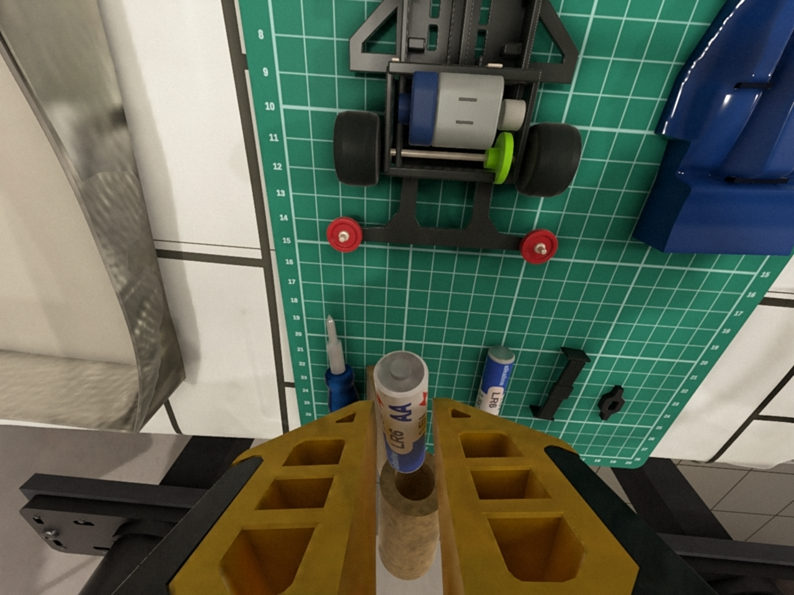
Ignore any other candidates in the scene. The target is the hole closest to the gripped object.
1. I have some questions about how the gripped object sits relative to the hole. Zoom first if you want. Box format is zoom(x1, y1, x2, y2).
zoom(290, 280, 540, 530)
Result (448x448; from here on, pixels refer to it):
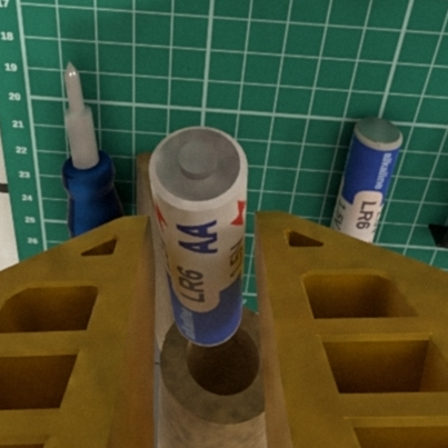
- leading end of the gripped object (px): (207, 311)
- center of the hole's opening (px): (222, 356)
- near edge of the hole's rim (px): (219, 395)
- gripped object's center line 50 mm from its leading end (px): (197, 159)
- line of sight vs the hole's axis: 31°
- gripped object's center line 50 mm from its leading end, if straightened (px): (227, 95)
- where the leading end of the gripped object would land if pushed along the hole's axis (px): (203, 361)
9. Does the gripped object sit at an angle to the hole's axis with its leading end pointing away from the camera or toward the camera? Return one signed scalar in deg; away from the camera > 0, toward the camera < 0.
14
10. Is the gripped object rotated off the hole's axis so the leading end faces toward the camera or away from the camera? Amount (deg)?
away, 14°
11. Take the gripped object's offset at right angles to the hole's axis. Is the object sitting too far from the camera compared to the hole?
No
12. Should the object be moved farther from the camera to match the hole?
Yes
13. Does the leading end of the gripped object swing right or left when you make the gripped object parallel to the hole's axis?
left
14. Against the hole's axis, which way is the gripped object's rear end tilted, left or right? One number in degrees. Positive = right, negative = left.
-3
